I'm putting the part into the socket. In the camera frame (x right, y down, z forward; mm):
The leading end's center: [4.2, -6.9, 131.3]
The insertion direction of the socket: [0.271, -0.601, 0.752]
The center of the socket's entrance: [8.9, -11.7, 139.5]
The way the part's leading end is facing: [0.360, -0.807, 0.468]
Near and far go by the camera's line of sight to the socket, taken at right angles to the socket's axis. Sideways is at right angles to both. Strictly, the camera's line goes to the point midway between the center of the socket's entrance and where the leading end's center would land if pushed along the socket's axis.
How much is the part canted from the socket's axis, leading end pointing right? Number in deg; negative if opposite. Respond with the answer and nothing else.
0

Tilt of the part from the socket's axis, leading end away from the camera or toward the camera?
toward

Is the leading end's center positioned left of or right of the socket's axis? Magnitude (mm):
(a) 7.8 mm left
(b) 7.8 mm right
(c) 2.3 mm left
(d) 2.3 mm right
c

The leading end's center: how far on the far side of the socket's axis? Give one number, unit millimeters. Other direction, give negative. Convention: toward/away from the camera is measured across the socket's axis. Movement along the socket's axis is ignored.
-0.7
